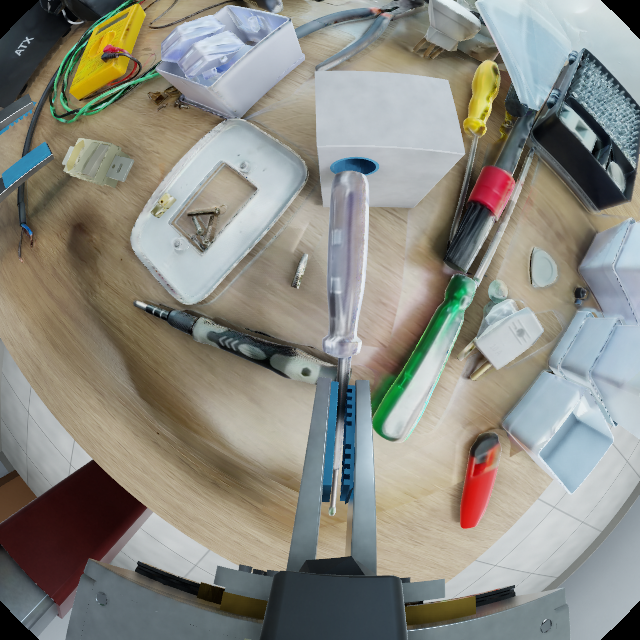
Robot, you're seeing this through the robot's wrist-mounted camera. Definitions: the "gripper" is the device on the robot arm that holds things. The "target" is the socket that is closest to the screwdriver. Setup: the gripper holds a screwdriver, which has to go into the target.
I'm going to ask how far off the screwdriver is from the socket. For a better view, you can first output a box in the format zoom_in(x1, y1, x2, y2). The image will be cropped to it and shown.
zoom_in(280, 130, 480, 330)
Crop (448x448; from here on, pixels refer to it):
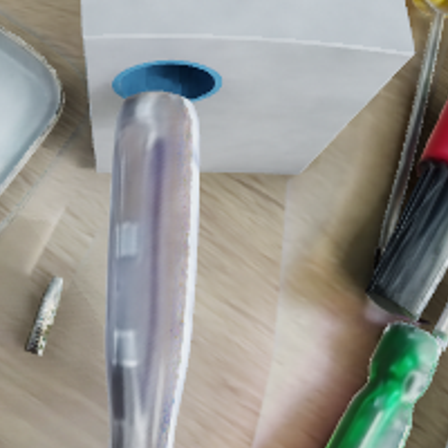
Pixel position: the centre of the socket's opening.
(167, 84)
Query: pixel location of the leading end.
(157, 100)
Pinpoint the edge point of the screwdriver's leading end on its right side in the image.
(194, 101)
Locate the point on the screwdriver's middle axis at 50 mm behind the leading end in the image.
(148, 343)
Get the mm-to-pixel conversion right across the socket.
4.9
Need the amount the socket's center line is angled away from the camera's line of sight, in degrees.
65.1°
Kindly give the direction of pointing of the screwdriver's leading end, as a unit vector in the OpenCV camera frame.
[0.05, -0.99, -0.09]
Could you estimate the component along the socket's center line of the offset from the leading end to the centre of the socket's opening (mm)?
3.6 mm
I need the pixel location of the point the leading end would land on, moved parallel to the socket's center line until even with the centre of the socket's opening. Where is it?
(156, 85)
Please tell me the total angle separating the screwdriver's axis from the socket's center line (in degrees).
4.4°
